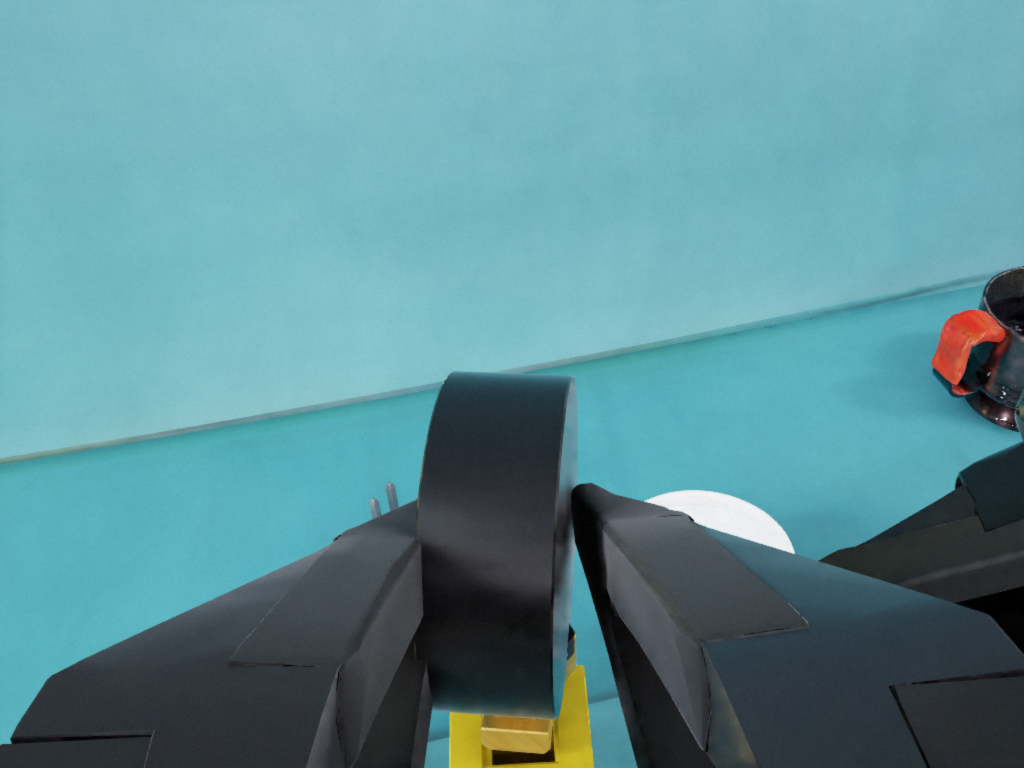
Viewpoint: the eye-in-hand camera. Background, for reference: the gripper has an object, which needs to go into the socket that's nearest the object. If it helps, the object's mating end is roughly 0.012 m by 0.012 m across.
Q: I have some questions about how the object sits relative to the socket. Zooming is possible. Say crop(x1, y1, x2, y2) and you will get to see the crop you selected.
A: crop(340, 488, 620, 768)
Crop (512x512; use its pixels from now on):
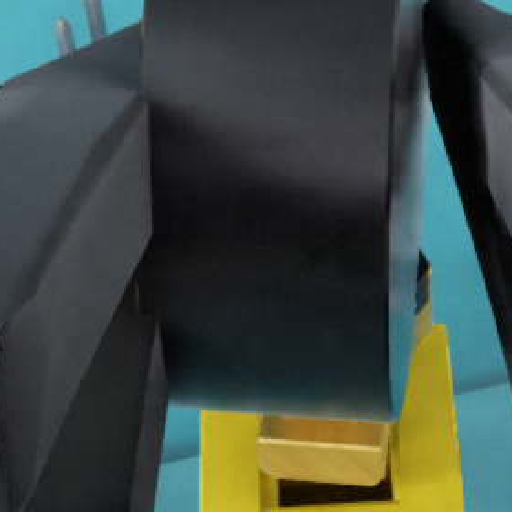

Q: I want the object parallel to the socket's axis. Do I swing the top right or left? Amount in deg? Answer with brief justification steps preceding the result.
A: Lower end at (329, 436)
50 mm back along its center line: (305, 100)
If it were straight, that would be at (300, 115)
The difference has a component of 6.0 px right
At about 12.26 px/mm, that's 6.0 / 12.26 = 0.5 mm
Its top leans asin(0.5 / 50) = 1° that way, so its lower end points left
Answer: left, 1°

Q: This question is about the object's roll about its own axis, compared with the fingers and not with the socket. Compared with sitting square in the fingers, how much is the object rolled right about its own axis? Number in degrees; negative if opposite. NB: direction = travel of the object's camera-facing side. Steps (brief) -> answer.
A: Across its lower end, its midline runs from (274, 432) to (385, 441)
Square in the fingers, that would run from (274, 439) to (385, 434)
So it's rolled about 8° left
Answer: -8

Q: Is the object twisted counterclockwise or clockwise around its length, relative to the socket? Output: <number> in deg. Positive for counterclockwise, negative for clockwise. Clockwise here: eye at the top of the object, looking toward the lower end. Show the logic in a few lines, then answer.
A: Across its lower end, its midline runs from (274, 432) to (385, 441)
Matched to the socket, that would run from (274, 439) to (385, 433)
So it's rolled about 8° clockwise
Answer: -8

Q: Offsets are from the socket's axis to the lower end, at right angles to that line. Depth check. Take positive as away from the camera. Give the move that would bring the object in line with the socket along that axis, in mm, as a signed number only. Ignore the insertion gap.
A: +1.9

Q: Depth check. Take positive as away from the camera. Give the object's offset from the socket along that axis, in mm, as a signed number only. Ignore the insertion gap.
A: -1.9

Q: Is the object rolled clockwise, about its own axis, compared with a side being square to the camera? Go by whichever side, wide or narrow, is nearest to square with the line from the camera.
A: yes

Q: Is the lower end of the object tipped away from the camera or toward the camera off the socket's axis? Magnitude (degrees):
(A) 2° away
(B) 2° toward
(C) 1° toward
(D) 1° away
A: B

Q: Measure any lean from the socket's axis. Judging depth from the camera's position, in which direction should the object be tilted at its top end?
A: Toward the camera's position
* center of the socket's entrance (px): (328, 441)
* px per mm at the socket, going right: 9.9
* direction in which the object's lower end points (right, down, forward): [0.05, 0.76, 0.65]
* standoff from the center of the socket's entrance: 4.2 mm
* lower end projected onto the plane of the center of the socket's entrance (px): (331, 458)
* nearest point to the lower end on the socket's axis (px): (326, 419)
